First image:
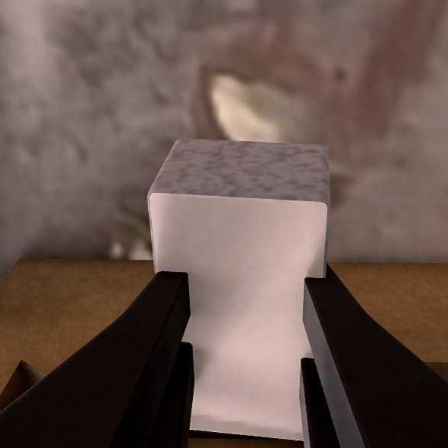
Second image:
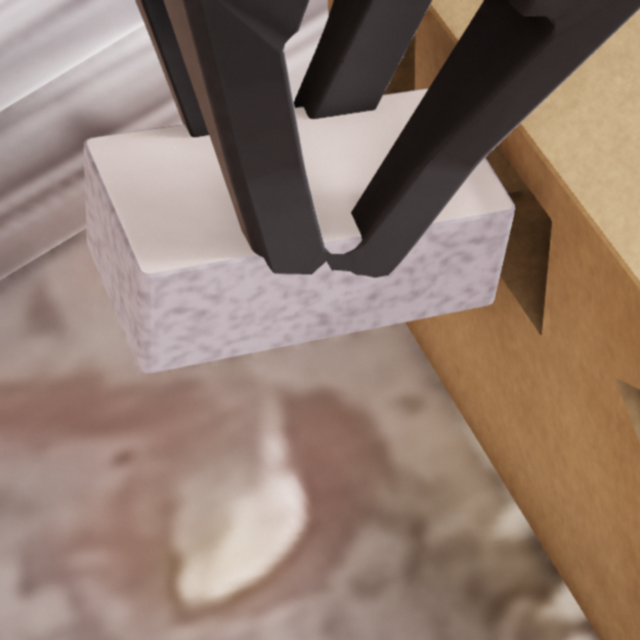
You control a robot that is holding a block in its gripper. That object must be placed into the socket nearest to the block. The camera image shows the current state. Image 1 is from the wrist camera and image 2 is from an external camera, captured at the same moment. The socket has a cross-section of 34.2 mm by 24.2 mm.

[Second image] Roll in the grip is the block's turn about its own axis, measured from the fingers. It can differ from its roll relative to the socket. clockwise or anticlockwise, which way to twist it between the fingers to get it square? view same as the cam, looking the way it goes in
anticlockwise
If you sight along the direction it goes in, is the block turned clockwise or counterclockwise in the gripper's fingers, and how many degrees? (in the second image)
Clockwise, 6.3 degrees
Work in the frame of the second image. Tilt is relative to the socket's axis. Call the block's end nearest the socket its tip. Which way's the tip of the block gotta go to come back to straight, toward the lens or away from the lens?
Toward
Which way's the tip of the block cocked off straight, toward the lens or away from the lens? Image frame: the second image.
Away
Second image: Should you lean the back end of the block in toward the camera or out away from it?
away
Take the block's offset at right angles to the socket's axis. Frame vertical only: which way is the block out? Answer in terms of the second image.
Toward the top
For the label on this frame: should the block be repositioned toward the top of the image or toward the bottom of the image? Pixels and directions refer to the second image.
Bottom
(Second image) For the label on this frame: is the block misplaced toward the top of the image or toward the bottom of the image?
Top
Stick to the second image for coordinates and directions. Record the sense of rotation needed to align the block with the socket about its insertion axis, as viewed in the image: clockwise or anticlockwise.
anticlockwise
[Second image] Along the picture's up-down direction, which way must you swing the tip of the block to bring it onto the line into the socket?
Upward
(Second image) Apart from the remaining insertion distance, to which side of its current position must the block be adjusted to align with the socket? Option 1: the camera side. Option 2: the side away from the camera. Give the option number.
2
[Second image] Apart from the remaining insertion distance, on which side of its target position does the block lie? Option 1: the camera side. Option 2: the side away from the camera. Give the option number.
1
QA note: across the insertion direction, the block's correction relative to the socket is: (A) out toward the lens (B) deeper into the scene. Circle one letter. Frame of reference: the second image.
B
